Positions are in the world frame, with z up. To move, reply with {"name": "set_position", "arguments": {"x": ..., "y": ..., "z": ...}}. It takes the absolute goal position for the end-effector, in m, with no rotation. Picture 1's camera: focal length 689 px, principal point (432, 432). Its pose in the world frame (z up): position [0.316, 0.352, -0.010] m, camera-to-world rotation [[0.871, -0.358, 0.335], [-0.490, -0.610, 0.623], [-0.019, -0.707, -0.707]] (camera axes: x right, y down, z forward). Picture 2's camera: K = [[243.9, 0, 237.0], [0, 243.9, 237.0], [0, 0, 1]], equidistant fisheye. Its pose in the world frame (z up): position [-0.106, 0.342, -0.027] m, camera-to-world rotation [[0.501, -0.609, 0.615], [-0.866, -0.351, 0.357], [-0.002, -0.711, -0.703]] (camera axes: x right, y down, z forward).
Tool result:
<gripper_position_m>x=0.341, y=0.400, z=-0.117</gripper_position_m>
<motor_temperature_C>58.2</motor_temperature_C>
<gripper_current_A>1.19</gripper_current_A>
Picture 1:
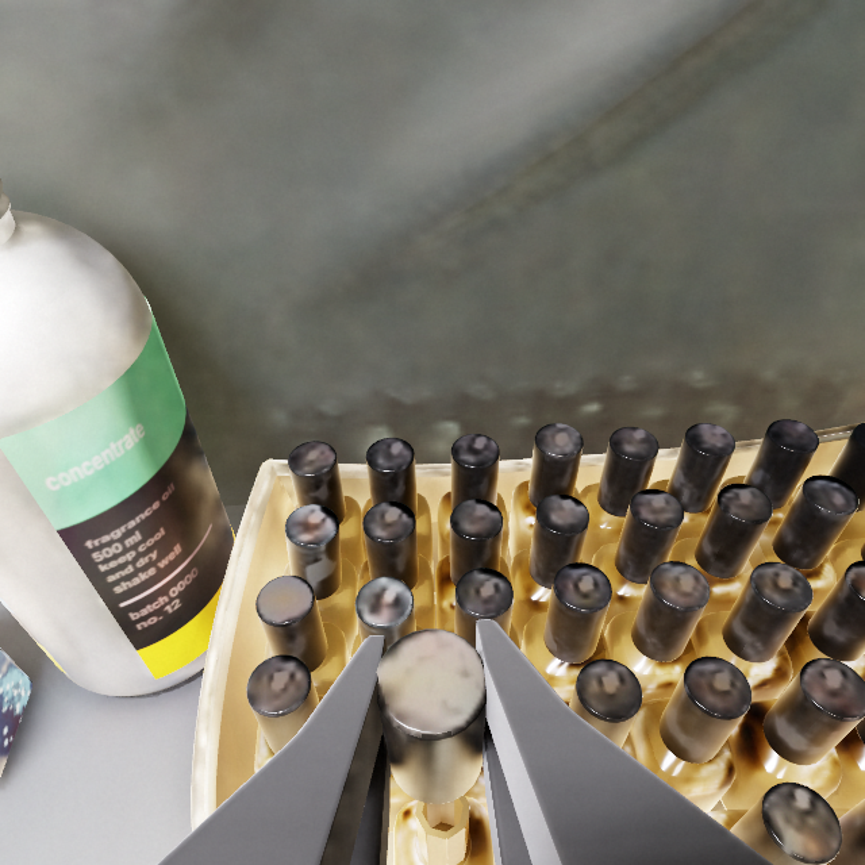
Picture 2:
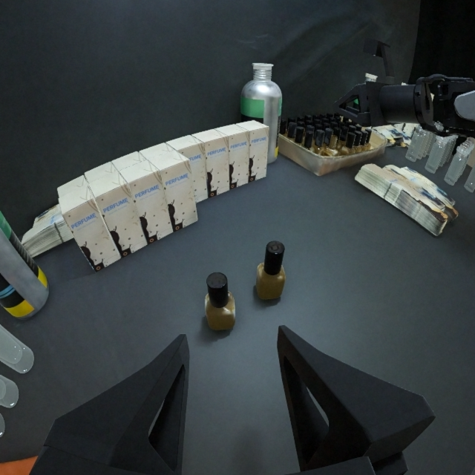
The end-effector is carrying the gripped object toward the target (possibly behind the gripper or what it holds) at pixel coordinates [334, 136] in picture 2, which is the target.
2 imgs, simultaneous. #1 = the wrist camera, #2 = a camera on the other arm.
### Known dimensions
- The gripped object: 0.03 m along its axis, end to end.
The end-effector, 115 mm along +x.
{"name": "set_position", "arguments": {"x": 0.456, "y": 0.400, "z": -0.117}}
